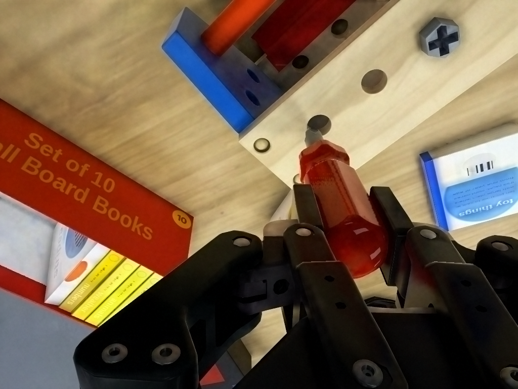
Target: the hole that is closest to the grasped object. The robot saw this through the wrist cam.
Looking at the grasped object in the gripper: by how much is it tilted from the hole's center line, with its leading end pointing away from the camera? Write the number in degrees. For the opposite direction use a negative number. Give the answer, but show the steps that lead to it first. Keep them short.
If it were straight, the grasped object would be seen about 30° from end-on
It's seen about 19° from end-on
Its tail end leans 30 - 19 = 11° towards the camera, so its leading end points away from the camera
=> 11

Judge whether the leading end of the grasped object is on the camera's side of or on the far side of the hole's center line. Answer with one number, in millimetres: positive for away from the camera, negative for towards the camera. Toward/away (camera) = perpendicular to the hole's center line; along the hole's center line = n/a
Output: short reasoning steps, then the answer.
Leading end at [310, 130], hole at [319, 125]
Gap along the axis ≈ 6.3 mm
Pushed straight in, it lands at [309, 125]
Its miss has a component of 2.9 px towards the camera
Scale that way ≈ 1.43 px/mm
Offset = 2.9 / 1.43 = 2.0 mm
=> -2.0
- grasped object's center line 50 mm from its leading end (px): [321, 161]
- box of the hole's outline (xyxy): [307, 114, 331, 136]
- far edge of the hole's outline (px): [321, 135]
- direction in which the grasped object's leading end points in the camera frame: [0.00, -0.44, 0.90]
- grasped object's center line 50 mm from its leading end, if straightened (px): [322, 178]
